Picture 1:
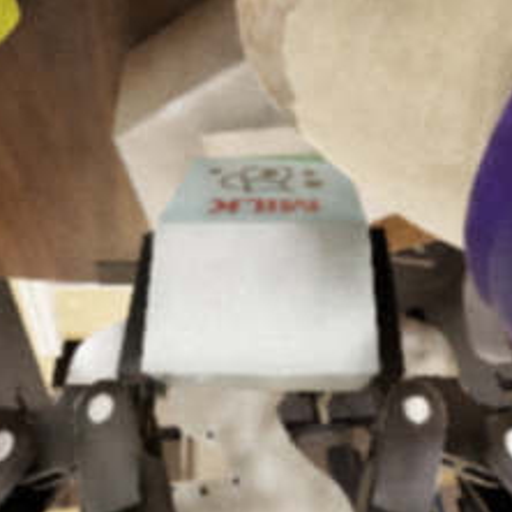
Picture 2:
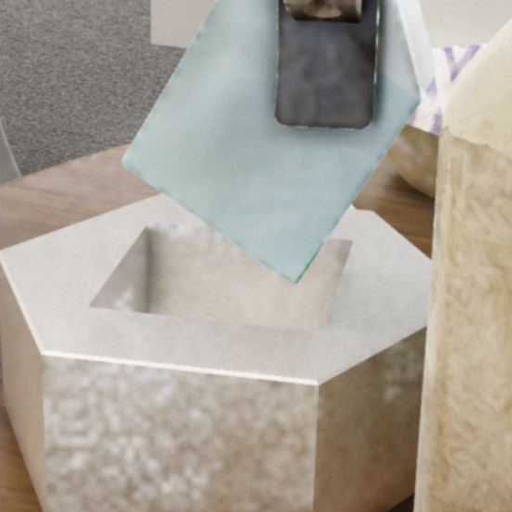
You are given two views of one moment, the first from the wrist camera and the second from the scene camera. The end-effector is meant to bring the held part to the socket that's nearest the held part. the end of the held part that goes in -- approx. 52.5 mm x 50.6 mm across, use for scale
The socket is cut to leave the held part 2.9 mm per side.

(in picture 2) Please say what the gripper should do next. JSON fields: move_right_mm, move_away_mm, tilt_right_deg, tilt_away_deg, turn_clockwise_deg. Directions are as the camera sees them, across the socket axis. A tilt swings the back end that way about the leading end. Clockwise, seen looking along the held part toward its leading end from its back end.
{"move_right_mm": 1.1, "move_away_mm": -4.4, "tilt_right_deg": -31, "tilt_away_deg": 0, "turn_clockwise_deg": -1}
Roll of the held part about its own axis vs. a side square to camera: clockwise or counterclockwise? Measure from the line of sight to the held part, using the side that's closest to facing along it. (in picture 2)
clockwise
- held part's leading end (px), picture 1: (270, 220)
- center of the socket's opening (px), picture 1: (276, 180)
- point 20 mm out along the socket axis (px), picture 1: (283, 223)
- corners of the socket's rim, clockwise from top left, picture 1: (187, 136), (358, 119), (346, 214), (210, 229)
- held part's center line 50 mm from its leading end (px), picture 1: (263, 303)
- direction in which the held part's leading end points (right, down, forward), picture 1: [0.03, -0.33, 0.94]
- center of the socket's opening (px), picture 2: (227, 272)
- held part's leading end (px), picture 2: (224, 203)
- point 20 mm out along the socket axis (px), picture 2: (228, 197)
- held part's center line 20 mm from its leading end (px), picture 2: (267, 138)
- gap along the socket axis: 17 mm
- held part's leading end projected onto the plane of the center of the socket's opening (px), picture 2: (223, 265)
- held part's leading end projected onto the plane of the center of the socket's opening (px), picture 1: (266, 184)
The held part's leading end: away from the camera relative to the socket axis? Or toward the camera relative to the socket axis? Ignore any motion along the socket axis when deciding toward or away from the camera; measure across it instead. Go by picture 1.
away
